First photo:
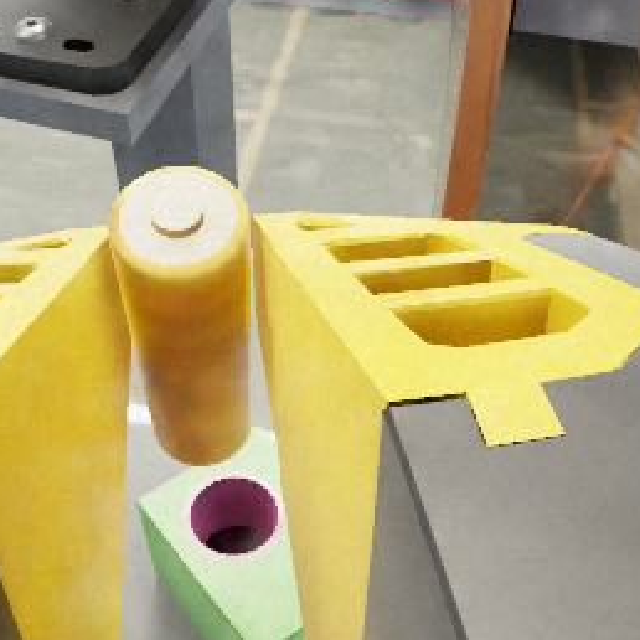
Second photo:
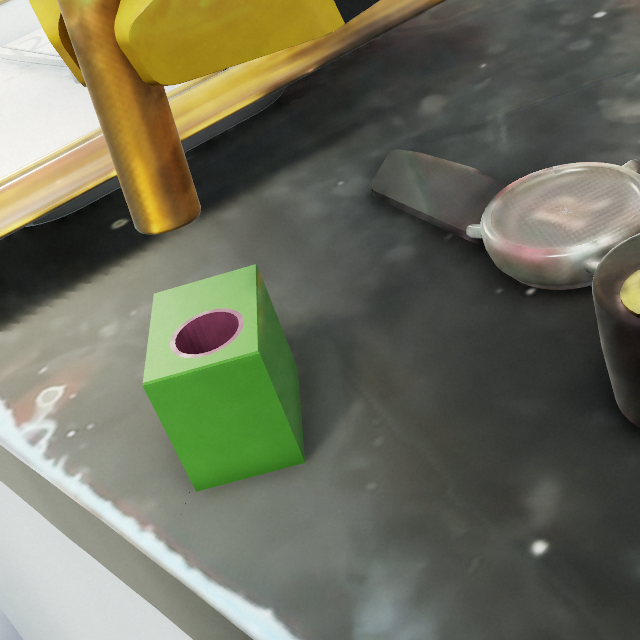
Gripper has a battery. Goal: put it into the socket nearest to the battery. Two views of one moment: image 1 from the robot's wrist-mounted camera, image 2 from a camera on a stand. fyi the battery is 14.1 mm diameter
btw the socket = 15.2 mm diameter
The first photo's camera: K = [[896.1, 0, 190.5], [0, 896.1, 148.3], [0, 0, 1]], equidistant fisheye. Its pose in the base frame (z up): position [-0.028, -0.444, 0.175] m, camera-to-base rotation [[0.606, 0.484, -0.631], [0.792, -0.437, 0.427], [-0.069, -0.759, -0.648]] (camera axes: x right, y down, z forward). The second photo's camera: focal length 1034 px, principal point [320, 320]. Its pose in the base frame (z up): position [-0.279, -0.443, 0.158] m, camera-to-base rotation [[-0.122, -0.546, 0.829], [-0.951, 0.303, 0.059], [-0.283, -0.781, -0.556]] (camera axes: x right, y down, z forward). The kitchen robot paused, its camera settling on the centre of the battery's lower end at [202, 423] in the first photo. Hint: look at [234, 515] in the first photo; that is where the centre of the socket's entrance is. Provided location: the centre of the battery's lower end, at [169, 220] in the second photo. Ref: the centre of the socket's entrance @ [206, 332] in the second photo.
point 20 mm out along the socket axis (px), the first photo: [230, 458]
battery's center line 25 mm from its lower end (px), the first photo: [192, 338]
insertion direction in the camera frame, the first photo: [0.07, 0.76, 0.65]
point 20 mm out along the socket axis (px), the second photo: [174, 260]
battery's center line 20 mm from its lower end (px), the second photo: [139, 129]
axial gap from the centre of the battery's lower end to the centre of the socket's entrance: 30.5 mm
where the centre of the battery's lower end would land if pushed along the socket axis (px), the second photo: [218, 334]
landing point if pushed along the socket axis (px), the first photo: [213, 515]

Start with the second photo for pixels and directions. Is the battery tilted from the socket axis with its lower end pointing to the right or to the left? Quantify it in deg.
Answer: 5° left

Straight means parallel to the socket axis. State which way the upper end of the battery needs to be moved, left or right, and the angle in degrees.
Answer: Left, 5 degrees

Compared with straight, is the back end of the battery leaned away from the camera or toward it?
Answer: Away from the camera

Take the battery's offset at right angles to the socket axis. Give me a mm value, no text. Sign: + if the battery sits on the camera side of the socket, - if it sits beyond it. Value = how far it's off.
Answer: 2.8

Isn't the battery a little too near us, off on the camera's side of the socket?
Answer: Yes

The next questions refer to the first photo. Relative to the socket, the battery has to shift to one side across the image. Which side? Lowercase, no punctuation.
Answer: right

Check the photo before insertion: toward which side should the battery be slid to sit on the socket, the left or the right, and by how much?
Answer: The right, 3.6 mm
